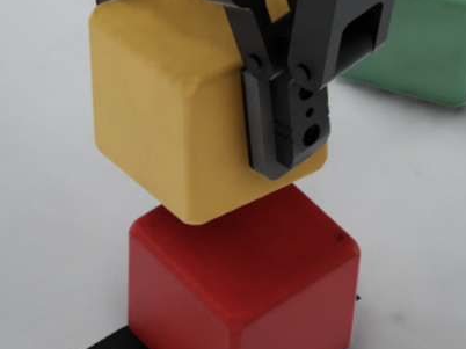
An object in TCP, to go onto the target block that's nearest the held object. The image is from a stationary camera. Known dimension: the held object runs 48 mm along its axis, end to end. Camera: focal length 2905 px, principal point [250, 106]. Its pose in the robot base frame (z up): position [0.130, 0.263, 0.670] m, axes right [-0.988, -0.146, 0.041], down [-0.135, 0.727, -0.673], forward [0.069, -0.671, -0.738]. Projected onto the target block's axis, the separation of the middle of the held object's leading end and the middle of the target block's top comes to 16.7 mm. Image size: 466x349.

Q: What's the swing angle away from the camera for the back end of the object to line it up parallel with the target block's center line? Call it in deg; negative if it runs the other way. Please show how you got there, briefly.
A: Bottom at [210, 159]
30 mm back along its center line: [208, 70]
If it were straight, that would be at [214, 85]
The difference has a component of 17.1 px away from the camera
At about 2.71 px/mm, that's 17.1 / 2.71 = 6.3 mm
Its back end leans asin(6.3 / 30) = 12° that way, so its bottom points toward the camera
Answer: -12

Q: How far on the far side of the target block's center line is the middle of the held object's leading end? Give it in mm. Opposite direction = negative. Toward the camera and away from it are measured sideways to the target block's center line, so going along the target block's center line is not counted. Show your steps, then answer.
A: Bottom at [210, 159], target block at [245, 233]
Gap along the axis ≈ 16.7 mm
Pushed straight on, it lands at [209, 198]
Its miss has a component of 33.0 px away from the camera
Scale that way ≈ 2.73 px/mm
Offset = 33.0 / 2.73 = 12.1 mm
Answer: 12.1

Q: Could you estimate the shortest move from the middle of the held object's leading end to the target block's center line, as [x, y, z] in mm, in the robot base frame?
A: [-11.9, 10.9, 0.0]

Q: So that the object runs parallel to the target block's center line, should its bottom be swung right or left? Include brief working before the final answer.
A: Bottom at [210, 159]
30 mm back along its center line: [208, 70]
If it were straight, that would be at [214, 85]
The difference has a component of 6.6 px left
At about 3.7 px/mm, that's 6.6 / 3.7 = 1.8 mm
Its back end leans asin(1.8 / 30) = 3° that way, so its bottom points right
Answer: left

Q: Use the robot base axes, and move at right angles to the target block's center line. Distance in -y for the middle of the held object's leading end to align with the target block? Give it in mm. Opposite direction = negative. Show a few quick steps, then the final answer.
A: Move right ≈ 10.6 mm, along [-0.99, -0.11, 0.00]
Move away from the camera ≈ -12.1 mm, along [0.11, -0.99, 0.00]
y: 10.6 × -0.11 + -12.1 × -0.99 = 10.8 mm
Answer: -10.8

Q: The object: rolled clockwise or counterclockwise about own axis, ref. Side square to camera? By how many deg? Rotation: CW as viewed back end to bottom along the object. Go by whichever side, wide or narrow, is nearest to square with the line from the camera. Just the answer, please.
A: 35° counterclockwise

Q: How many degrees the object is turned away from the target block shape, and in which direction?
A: 4° clockwise

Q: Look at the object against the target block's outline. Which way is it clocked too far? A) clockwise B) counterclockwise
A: A

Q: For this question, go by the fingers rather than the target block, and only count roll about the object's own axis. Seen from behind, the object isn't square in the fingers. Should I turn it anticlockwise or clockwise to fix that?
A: anticlockwise

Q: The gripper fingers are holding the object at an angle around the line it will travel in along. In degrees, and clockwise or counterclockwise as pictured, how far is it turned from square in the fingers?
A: 8 degrees, clockwise
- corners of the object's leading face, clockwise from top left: [92, 150], [229, 90], [330, 168], [191, 232]
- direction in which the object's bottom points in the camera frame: [0.01, 0.82, 0.58]
